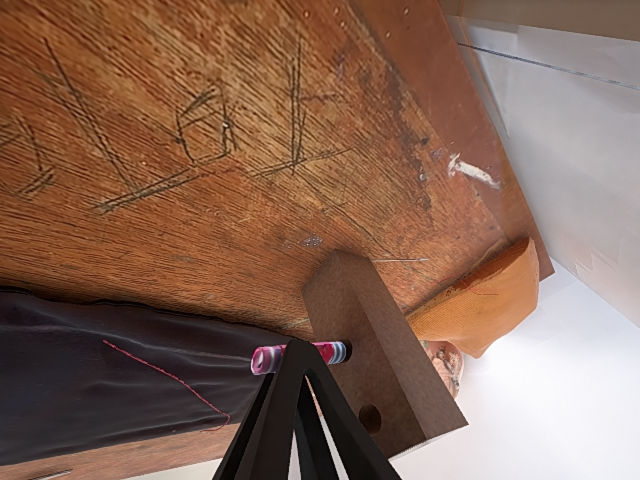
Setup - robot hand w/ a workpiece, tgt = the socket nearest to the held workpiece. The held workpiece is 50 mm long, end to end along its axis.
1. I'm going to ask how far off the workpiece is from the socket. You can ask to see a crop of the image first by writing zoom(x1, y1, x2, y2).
zoom(240, 260, 380, 400)
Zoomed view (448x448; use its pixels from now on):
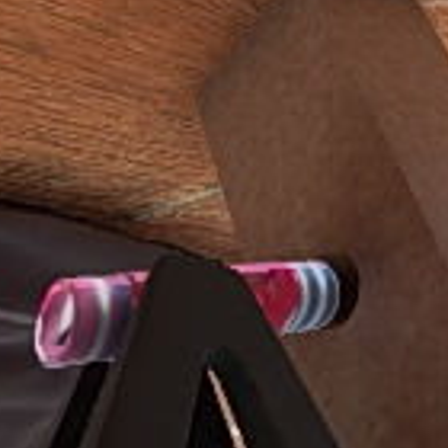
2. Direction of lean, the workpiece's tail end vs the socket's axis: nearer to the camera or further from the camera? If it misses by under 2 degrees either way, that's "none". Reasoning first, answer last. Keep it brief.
If it were straight, the workpiece would be seen about 48° from end-on
It's seen about 47° from end-on
Its tail end leans 48 - 47 = 1° nearer to the camera, so its leading end points further from the camera
Answer: none
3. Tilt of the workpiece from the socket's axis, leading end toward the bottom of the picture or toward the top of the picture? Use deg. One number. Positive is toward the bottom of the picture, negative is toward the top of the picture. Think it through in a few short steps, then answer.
Leading end at x=316, y=293
50 mm back along its center line: x=53, y=323
If it were straight, that would be at x=50, y=298
The difference has a component of 25.0 px toward the bottom of the picture
At about 7.91 px/mm, that's 25.0 / 7.91 = 3.2 mm
Its tail end leans asin(3.2 / 50) = 4° that way, so its leading end points toward the top of the picture
Answer: -4
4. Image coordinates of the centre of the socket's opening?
x=330, y=289
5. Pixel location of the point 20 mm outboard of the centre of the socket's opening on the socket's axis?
x=240, y=290
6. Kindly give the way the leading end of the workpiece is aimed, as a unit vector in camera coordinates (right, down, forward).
[0.77, 0.18, 0.62]
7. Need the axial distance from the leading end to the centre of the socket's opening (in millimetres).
3.3 mm
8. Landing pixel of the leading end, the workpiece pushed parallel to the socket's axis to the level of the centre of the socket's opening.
x=330, y=293
